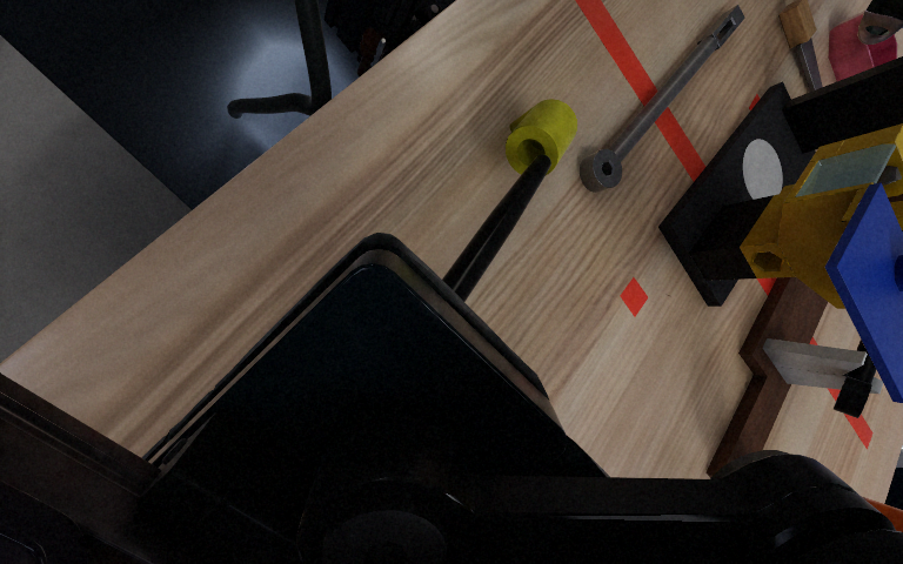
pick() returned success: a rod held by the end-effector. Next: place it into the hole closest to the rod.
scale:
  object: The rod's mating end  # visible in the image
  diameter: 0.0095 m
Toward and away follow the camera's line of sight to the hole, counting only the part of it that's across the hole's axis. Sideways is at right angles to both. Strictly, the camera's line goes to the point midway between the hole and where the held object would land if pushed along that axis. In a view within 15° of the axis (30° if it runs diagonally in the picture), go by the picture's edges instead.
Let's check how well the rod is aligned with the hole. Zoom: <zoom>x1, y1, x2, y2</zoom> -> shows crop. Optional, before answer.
<zoom>500, 110, 620, 230</zoom>
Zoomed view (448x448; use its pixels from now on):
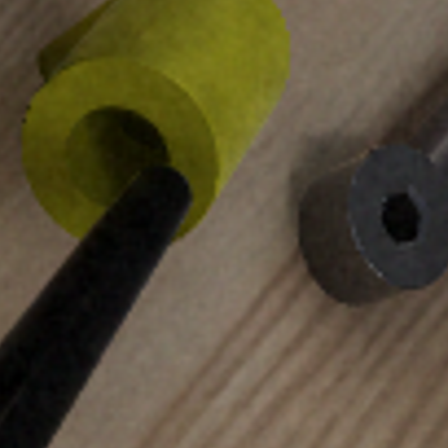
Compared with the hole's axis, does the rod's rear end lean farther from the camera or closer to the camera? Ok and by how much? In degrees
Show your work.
If it were straight, the rod would be seen about 33° from end-on
It's seen about 38° from end-on
Its rear end leans 38 - 33 = 5° farther from the camera, so its leading end points closer to the camera
Answer: Farther, 5 degrees
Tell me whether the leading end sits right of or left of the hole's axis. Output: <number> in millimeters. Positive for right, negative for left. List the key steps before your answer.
Leading end at (166, 185), hole at (116, 160)
Gap along the axis ≈ 5.0 mm
Pushed straight in, it lands at (180, 166)
Its miss has a component of 55.3 px right
Scale that way ≈ 7.85 px/mm
Offset = 55.3 / 7.85 = 7.0 mm
Answer: 7.0
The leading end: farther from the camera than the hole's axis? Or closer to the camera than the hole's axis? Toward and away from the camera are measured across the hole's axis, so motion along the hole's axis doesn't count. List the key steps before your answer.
Leading end at (166, 185), hole at (116, 160)
Gap along the axis ≈ 5.0 mm
Pushed straight in, it lands at (180, 166)
Its miss has a component of 32.0 px closer to the camera
Scale that way ≈ 7.11 px/mm
Offset = 32.0 / 7.11 = 4.5 mm
Answer: Closer
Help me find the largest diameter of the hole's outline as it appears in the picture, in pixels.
111 px
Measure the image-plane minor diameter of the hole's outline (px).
99 px
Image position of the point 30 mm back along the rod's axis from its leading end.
(66, 330)
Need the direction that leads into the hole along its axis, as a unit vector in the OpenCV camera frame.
[0.47, -0.67, 0.58]
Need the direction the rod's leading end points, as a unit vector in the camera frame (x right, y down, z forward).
[0.50, -0.71, 0.50]
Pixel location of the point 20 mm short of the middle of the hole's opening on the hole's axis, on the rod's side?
(58, 238)
